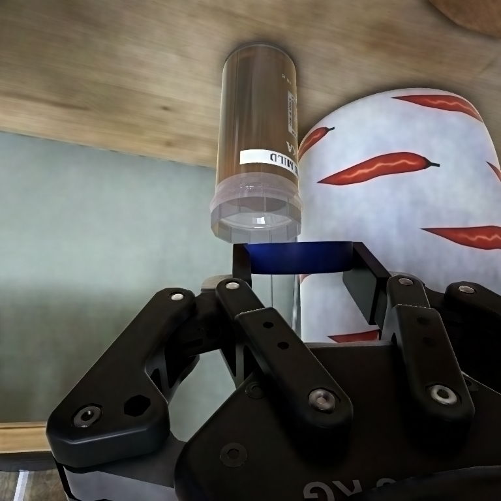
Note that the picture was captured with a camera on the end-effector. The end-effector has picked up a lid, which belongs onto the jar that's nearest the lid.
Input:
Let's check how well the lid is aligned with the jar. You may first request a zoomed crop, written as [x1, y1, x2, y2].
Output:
[210, 90, 480, 360]
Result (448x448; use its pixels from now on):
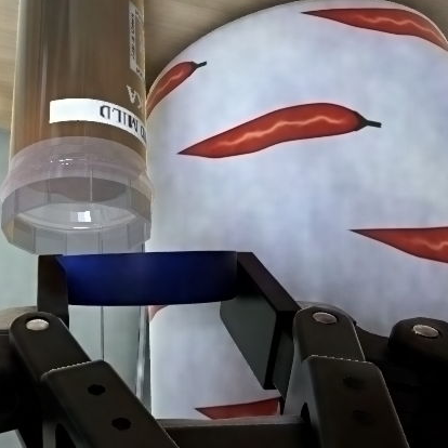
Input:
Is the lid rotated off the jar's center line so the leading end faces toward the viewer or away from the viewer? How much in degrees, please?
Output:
20.1° toward
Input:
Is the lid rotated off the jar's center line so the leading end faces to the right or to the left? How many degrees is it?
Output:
0.7° left
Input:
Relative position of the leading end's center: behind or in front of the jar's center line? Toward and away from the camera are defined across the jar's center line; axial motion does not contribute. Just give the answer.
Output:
In front
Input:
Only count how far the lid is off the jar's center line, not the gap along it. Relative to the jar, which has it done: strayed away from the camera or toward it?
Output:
toward
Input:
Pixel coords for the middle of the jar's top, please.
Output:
(76, 233)
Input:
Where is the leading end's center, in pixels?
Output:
(143, 253)
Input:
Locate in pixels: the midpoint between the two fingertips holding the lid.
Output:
(141, 280)
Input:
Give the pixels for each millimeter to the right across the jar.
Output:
3.4
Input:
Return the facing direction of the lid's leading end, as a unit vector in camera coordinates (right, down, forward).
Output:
[-0.03, -1.00, 0.00]
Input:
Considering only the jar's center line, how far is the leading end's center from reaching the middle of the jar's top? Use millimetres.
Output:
8.7 mm
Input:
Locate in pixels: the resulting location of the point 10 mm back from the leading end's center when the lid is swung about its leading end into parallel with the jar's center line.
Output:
(144, 287)
